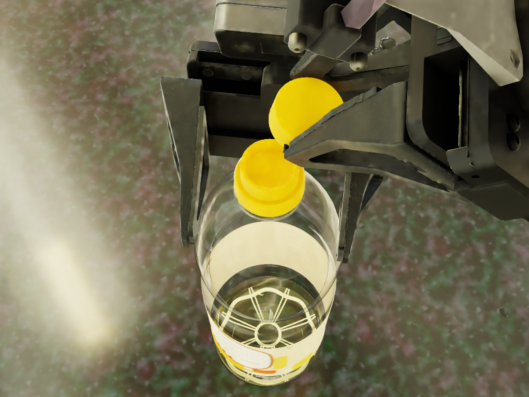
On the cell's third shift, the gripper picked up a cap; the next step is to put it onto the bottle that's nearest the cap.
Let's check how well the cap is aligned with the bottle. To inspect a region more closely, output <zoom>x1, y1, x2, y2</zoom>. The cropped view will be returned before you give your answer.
<zoom>230, 40, 450, 260</zoom>
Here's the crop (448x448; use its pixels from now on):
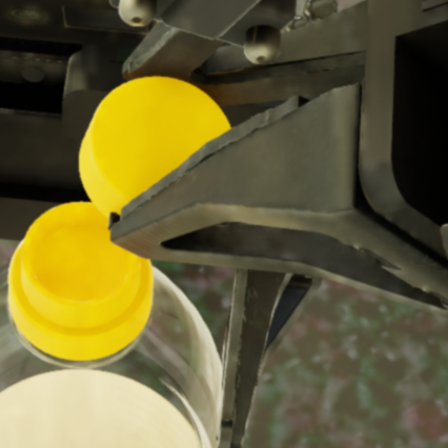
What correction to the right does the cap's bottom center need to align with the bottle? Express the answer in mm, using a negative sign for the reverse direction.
-13.6
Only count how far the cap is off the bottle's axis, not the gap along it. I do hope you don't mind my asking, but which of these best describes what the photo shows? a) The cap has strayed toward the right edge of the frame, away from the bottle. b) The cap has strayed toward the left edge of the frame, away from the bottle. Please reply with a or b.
a
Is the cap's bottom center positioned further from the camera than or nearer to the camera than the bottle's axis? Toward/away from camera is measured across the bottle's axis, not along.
further
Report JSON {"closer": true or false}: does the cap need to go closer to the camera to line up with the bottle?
{"closer": true}
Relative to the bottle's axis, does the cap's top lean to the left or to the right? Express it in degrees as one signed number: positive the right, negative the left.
9.8
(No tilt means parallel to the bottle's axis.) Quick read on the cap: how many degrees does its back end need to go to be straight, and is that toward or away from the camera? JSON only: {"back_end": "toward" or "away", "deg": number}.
{"back_end": "away", "deg": 6.5}
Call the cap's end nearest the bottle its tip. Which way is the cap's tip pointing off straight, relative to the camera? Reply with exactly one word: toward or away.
away
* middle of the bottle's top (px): (80, 252)
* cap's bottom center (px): (150, 167)
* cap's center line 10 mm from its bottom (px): (161, 146)
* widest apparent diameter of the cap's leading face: 146 px
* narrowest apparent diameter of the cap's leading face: 130 px
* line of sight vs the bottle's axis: 28.0°
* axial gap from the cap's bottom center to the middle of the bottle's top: 21.1 mm
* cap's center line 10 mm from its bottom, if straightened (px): (152, 140)
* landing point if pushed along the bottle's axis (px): (146, 219)
